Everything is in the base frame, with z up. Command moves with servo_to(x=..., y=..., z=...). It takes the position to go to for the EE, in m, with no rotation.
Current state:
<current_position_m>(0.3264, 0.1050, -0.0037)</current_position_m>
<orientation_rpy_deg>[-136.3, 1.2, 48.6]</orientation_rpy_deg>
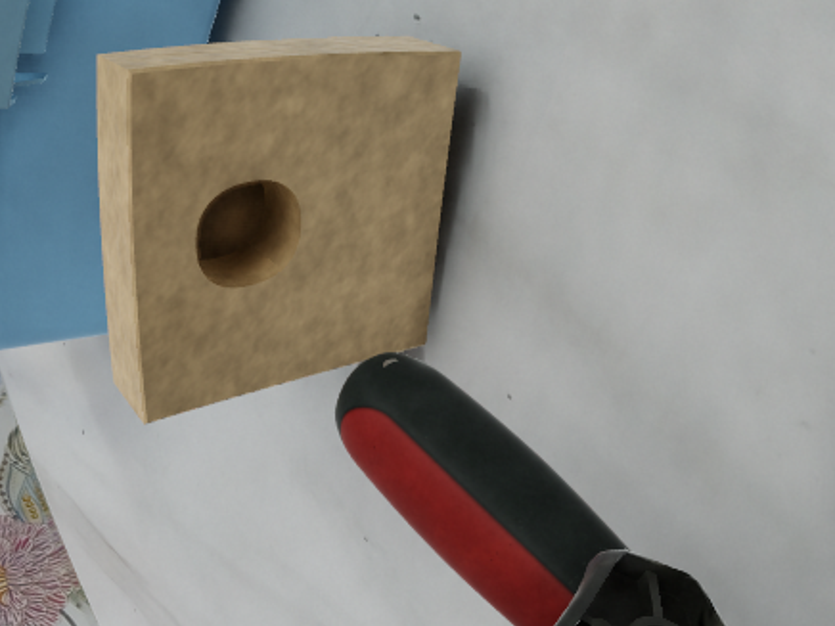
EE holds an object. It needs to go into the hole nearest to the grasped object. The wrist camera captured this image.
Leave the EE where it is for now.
servo_to(x=0.3264, y=0.1050, z=-0.0037)
